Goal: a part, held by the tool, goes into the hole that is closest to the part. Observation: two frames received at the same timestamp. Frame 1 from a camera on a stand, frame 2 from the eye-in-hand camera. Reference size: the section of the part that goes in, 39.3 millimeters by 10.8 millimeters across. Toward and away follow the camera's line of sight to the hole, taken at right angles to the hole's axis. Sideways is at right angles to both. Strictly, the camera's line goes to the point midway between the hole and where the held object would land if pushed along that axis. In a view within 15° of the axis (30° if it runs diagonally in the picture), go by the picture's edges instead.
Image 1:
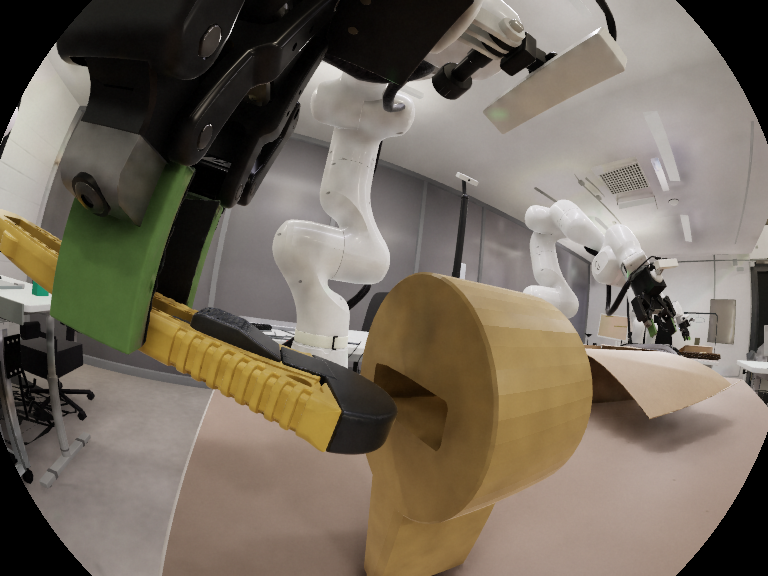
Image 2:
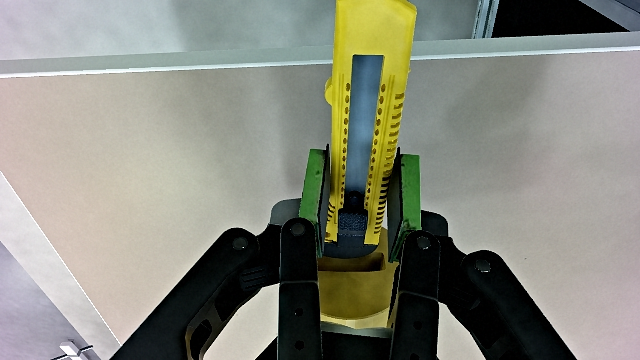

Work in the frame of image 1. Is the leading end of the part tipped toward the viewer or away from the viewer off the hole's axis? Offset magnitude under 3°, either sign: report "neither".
away
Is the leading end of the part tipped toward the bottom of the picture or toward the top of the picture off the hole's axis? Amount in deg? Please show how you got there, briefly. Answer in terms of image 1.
Leading end at (384, 409)
50 mm back along its center line: (192, 346)
If it were straight, that would be at (185, 395)
The difference has a component of 47.9 px toward the top of the picture
At about 4.34 px/mm, that's 47.9 / 4.34 = 11.0 mm
Its back end leans asin(11.0 / 50) = 13° that way, so its leading end points toward the bottom of the picture
=> down, 13°
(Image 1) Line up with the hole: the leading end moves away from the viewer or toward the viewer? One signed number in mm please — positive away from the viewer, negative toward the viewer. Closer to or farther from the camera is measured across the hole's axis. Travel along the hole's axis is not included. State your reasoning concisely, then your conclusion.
Image 1: leading end at (384, 409), hole at (401, 398)
Image 2: leading end at (340, 251), hole at (347, 261)
Let g be the gap along the axis, d the offset away from image 1's camera, and s the offset downward in image 1
s ≈ 3.0 mm
In image 1 it looks 4.5 mm out along the axis: 0.88 g + 0.47 d - 0.01 s = 4.5
In image 2 it looks -3.8 mm across the axis (right is positive): 0.9 d - 0.43 s = -3.8
Solving: g = 6.6 mm, d = -2.8 mm
=> 2.8
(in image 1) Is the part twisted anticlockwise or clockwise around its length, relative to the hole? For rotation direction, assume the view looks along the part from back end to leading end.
clockwise
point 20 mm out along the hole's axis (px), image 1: (332, 398)
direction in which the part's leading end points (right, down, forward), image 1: [0.85, 0.38, 0.36]
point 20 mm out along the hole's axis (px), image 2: (348, 237)
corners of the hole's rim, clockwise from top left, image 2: (309, 252), (383, 251), (386, 271), (309, 272)
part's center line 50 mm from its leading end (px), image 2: (342, 202)
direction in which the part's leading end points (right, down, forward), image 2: [0.03, 0.60, 0.80]
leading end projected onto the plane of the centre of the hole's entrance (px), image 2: (340, 259)
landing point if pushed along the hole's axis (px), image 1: (406, 409)
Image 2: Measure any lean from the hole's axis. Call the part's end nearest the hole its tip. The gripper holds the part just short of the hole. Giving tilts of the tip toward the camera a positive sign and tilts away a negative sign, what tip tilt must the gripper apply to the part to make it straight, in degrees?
+14°
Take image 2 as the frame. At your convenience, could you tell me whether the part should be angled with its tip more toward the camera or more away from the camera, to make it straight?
Toward
